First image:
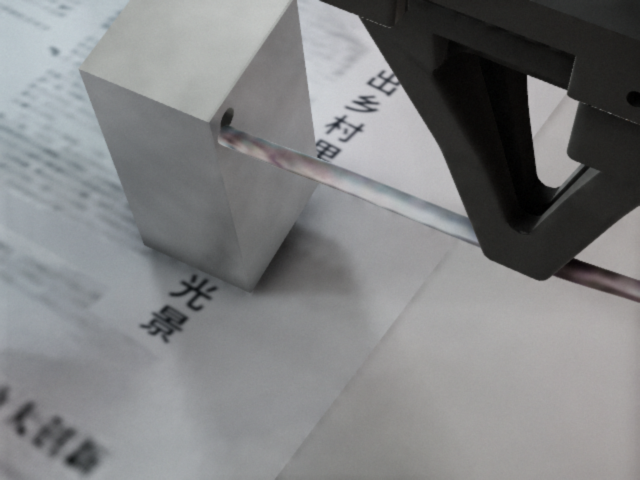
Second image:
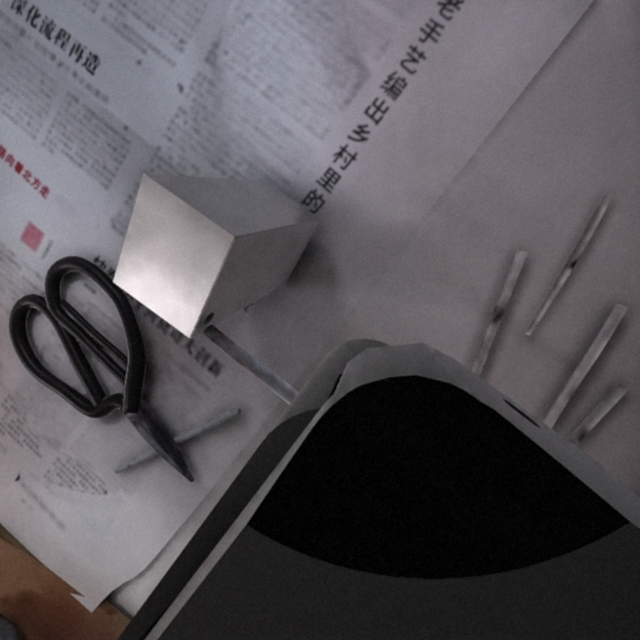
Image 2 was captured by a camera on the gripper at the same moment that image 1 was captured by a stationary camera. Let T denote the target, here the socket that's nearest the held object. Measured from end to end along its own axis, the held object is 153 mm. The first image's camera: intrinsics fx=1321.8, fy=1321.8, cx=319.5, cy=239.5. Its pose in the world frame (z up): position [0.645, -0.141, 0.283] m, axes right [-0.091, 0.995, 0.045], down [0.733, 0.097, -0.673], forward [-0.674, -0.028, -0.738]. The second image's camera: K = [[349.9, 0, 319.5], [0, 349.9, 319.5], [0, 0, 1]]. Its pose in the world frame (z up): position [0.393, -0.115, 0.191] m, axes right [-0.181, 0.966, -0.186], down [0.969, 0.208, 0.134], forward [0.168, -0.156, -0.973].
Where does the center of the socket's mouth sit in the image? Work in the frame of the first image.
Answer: (227,119)
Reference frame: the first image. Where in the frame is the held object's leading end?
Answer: (223,134)
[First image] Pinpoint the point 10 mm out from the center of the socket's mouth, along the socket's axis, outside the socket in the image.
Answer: (264,134)
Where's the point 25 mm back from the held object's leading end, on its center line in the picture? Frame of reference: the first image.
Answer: (318,170)
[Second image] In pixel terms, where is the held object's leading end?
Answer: (207,329)
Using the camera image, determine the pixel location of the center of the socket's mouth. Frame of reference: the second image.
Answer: (208,318)
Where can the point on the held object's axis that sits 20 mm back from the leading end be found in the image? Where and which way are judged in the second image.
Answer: (249,362)
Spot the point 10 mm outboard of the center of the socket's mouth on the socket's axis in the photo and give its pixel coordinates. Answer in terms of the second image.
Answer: (230,334)
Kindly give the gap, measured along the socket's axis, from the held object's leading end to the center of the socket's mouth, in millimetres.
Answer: 1.3 mm
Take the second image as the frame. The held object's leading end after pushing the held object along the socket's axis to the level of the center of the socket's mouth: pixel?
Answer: (204,327)
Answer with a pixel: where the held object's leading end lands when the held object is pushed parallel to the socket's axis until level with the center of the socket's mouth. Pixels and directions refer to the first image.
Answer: (218,132)
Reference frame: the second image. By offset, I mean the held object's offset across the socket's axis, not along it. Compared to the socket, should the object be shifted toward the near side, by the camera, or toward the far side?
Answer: Toward the near side, 2.5 mm.
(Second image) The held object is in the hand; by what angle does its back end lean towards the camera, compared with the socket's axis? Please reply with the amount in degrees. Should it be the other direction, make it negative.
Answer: 2.9
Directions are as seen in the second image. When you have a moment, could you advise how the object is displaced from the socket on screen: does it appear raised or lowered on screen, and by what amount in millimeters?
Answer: Lowered, 3.2 mm
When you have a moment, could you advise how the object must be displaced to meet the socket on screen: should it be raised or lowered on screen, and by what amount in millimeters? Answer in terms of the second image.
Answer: Raised, 3.2 mm
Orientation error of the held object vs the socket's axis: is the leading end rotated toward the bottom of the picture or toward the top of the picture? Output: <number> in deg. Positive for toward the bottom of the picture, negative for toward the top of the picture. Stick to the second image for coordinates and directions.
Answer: -1.9
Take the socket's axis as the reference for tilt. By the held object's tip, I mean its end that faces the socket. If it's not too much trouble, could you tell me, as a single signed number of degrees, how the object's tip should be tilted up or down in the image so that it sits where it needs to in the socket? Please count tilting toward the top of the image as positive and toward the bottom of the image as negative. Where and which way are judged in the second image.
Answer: -1.9°
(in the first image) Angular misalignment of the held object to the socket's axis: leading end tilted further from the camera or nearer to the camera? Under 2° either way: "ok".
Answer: Further
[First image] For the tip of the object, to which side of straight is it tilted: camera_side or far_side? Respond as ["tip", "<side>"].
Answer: ["tip", "far_side"]
